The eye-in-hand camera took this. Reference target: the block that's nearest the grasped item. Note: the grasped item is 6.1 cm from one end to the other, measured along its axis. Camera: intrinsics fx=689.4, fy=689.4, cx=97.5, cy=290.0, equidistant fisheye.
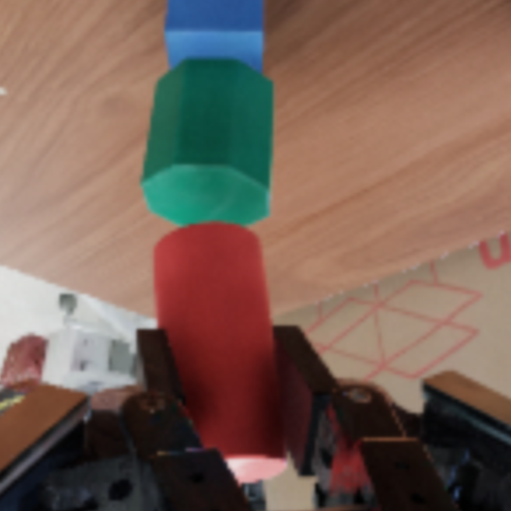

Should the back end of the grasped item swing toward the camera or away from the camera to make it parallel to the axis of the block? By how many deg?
5 degrees away

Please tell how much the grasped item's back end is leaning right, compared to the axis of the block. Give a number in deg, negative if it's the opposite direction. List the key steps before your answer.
Leading end at (207, 251)
50 mm back along its center line: (222, 429)
If it were straight, that would be at (188, 433)
The difference has a component of 32.5 px right
At about 4.1 px/mm, that's 32.5 / 4.1 = 7.9 mm
Its back end leans asin(7.9 / 50) = 9° that way, so its leading end points left
So: 9
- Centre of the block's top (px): (206, 202)
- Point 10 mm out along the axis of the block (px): (203, 231)
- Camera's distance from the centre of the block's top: 20.4 cm
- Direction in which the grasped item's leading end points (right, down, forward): [0.00, -0.88, 0.47]
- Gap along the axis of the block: 19.9 mm
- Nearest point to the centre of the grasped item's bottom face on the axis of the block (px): (200, 262)
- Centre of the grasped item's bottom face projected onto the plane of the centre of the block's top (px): (212, 188)
